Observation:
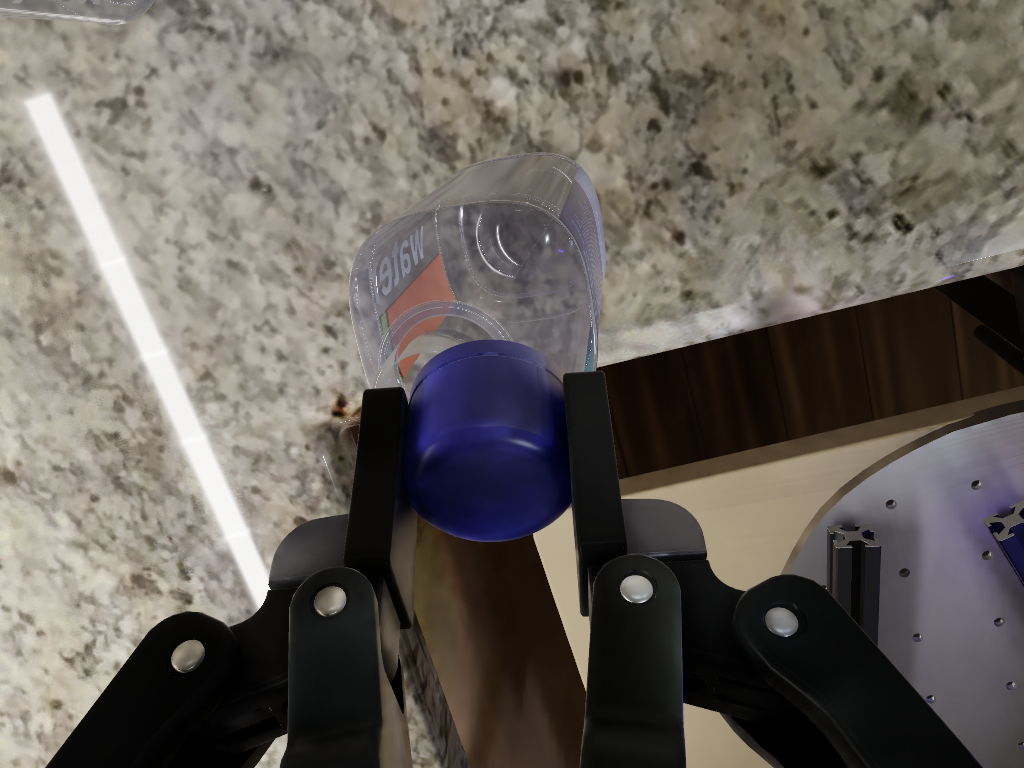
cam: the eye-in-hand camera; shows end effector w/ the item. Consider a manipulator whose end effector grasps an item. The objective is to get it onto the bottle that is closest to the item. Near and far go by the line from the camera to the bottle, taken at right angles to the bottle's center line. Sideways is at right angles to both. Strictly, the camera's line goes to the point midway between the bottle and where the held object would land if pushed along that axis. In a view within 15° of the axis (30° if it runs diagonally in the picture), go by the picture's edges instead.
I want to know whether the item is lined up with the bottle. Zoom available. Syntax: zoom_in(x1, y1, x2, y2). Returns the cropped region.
zoom_in(330, 160, 780, 610)
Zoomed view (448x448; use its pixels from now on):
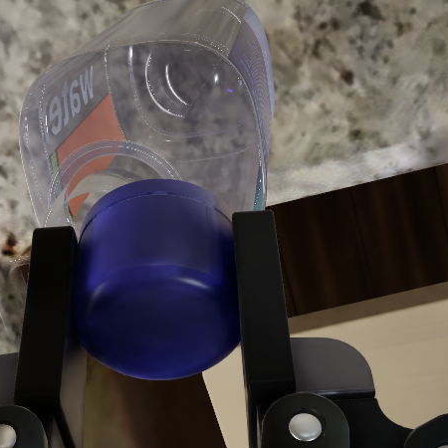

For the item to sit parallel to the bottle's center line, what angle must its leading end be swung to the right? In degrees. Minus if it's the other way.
15

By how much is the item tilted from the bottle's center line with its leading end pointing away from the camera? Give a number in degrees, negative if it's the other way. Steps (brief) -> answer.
Leading end at [160, 241]
20 mm back along its center line: [160, 318]
If it were straight, that would be at [142, 286]
The difference has a component of 25.9 px further from the camera
At about 5.18 px/mm, that's 25.9 / 5.18 = 5.0 mm
Its tail end leans asin(5.0 / 20) = 14° that way, so its leading end points nearer to the camera
Answer: -14

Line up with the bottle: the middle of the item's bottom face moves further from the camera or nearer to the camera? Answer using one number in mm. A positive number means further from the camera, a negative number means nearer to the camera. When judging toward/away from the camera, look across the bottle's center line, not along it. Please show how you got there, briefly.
Leading end at [160, 241], bottle at [100, 241]
Gap along the axis ≈ 11.1 mm
Pushed straight on, it lands at [168, 220]
Its miss has a component of 47.9 px nearer to the camera
Scale that way ≈ 4.44 px/mm
Offset = 47.9 / 4.44 = 10.8 mm
Answer: 10.8

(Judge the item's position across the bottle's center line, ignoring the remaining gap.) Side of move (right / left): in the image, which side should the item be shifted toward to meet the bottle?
Left

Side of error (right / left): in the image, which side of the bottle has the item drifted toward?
Right

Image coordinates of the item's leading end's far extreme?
[128, 292]

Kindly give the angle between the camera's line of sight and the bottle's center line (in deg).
26

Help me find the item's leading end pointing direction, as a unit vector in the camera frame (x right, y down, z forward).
[-0.02, -0.66, 0.75]
